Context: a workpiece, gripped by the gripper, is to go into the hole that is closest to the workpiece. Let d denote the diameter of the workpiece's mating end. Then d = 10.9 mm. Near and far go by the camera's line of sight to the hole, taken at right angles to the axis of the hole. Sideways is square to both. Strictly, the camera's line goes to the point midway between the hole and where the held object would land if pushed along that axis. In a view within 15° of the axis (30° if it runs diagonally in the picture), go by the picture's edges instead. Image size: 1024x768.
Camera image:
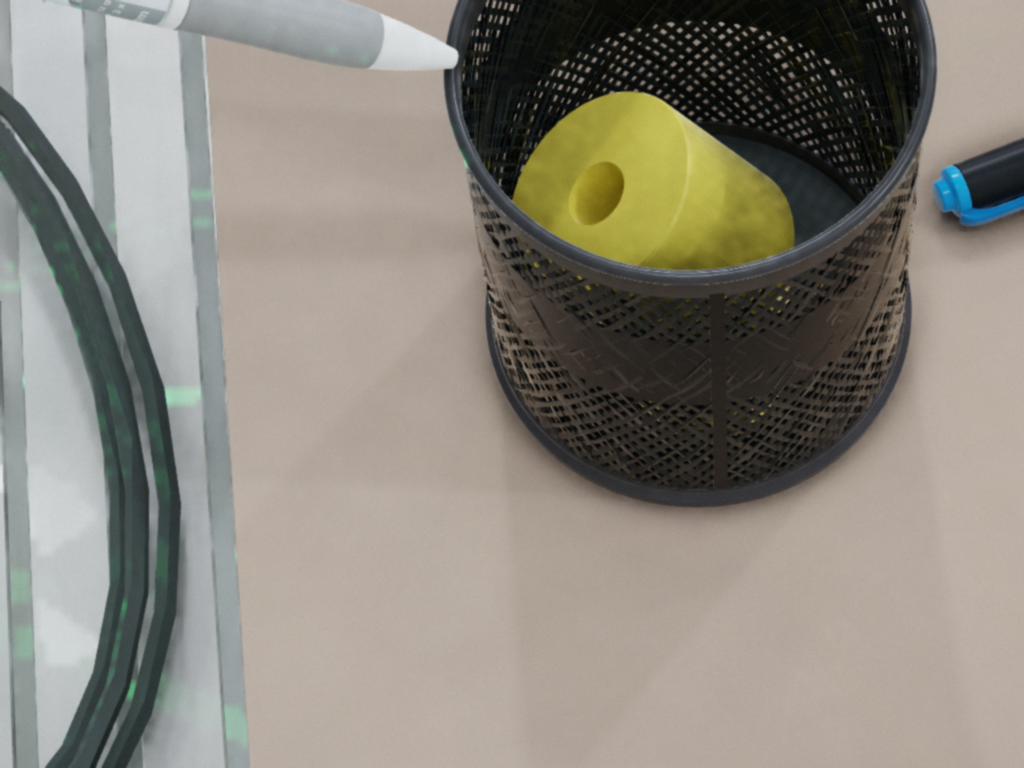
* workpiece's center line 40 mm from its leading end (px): (237,10)

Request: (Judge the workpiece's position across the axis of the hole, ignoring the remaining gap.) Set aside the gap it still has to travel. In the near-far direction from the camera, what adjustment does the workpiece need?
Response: Move it nearer the camera.

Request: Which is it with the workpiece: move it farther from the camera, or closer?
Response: Move it closer to the camera, 4 mm.
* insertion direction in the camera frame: [0.62, 0.36, 0.70]
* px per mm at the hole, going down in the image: 5.7
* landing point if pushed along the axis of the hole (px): (600,158)

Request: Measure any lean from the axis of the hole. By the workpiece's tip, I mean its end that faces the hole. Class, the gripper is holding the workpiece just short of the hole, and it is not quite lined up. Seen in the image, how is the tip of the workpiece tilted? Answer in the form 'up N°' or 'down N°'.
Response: up 19°
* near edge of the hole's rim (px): (616,207)
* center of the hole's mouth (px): (596,193)

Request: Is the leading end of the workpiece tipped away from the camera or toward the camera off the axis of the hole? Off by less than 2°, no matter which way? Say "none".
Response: toward
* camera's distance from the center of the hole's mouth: 55.3 cm
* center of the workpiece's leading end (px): (454,59)
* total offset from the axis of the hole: 7 mm
